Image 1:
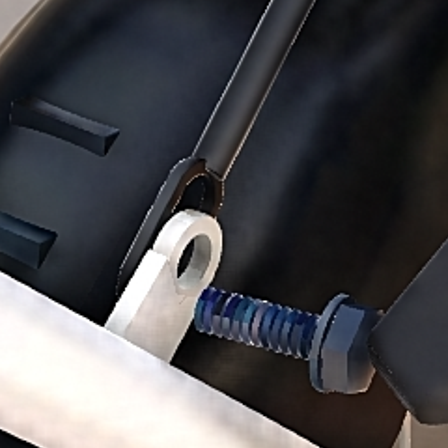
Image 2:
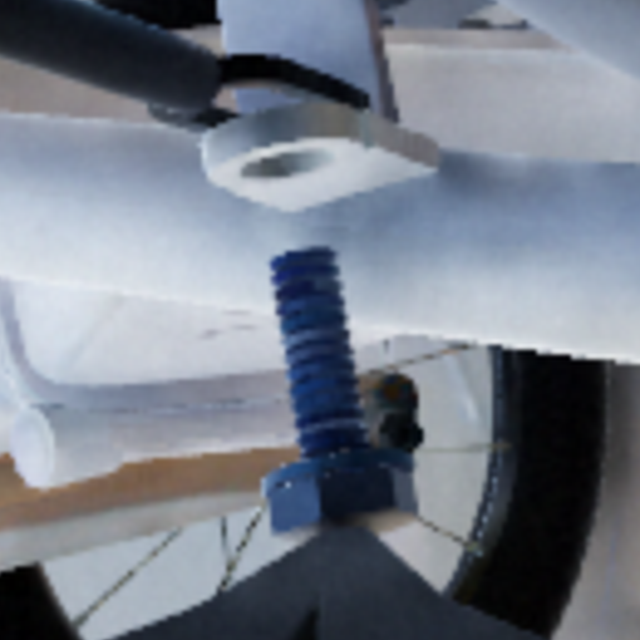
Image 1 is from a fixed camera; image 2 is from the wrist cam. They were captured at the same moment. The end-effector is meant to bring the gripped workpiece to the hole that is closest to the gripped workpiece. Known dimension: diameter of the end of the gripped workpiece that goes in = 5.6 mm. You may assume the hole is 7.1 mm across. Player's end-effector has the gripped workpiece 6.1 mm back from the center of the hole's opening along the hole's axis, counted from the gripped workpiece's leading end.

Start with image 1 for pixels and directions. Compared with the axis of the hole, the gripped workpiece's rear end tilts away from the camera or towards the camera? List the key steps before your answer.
Leading end at (205, 309)
20 mm back along its center line: (353, 348)
If it were straight, that would be at (344, 362)
The difference has a component of 4.5 px away from the camera
At about 3.51 px/mm, that's 4.5 / 3.51 = 1.3 mm
Its rear end leans asin(1.3 / 20) = 4° that way, so its leading end points towards the camera
So: away
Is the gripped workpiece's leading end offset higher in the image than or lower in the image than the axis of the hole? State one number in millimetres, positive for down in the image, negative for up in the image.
5.0
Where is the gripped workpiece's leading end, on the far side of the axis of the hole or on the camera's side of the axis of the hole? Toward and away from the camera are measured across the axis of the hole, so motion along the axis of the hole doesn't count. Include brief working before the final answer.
Image 1: leading end at (205, 309), hole at (194, 261)
Image 2: leading end at (302, 260), hole at (286, 164)
Let g be the gap along the axis, d the offset away from image 1's camera, and s the offset downward in image 1
s ≈ 5.0 mm
In image 1 it looks 3.2 mm out along the axis: 0.86 g + 0.5 d - 0.01 s = 3.2
In image 2 it looks -0.1 mm across the axis (right is positive): 0.79 d + 0.61 s = -0.1
Solving: g = 6.1 mm, d = -4.0 mm
So: camera's side
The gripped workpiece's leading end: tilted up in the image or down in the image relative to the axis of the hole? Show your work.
Leading end at (205, 309)
20 mm back along its center line: (353, 348)
If it were straight, that would be at (344, 362)
The difference has a component of 16.6 px up in the image
At about 8.45 px/mm, that's 16.6 / 8.45 = 2.0 mm
Its rear end leans asin(2.0 / 20) = 6° that way, so its leading end points down in the image
So: down
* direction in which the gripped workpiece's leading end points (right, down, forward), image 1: [-0.91, -0.25, 0.32]
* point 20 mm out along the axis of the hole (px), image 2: (333, 423)
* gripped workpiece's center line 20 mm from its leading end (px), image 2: (344, 506)
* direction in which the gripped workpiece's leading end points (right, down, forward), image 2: [-0.17, -0.96, 0.20]
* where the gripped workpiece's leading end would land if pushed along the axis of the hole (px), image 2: (289, 186)
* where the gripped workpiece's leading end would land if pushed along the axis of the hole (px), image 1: (165, 293)
